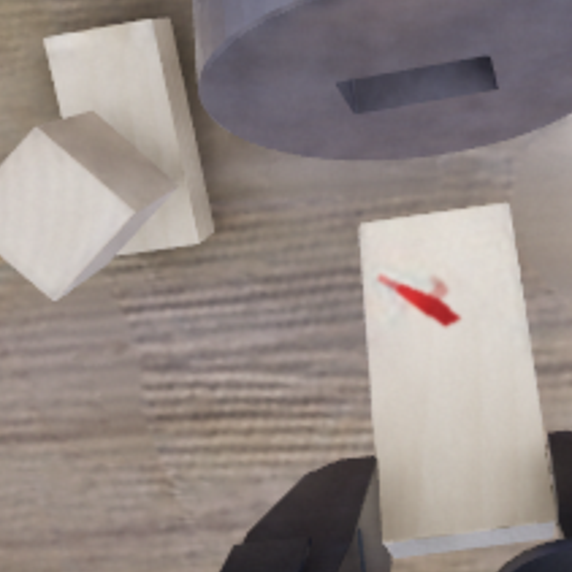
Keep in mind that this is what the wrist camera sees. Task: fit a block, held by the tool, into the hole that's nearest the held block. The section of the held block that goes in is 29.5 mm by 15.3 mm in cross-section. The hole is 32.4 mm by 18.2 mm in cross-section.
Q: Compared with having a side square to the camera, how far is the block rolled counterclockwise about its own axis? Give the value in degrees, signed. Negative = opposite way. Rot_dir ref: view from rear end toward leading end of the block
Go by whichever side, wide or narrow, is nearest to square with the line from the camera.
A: 2
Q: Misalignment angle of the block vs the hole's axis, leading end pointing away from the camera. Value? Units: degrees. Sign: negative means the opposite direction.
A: 12
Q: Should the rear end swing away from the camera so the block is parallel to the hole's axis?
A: yes
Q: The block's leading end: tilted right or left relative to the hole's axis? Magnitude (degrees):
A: 0 degrees
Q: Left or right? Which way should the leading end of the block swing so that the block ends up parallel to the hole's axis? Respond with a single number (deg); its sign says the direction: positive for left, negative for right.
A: 0
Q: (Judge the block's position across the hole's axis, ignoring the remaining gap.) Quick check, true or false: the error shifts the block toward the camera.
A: True
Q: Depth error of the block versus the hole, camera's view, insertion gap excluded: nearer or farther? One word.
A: nearer
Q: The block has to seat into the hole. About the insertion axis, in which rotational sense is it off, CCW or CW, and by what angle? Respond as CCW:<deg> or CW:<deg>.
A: CW:5
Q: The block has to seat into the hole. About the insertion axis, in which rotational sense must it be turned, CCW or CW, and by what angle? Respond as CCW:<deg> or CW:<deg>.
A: CCW:5
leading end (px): (436, 228)
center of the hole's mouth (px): (419, 86)
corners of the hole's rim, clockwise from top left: (334, 82), (489, 54), (498, 89), (354, 114)
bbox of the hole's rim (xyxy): [334, 54, 498, 114]
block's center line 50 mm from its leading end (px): (467, 480)
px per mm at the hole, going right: 4.7
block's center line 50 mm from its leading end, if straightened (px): (469, 487)
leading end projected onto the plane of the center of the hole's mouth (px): (417, 80)
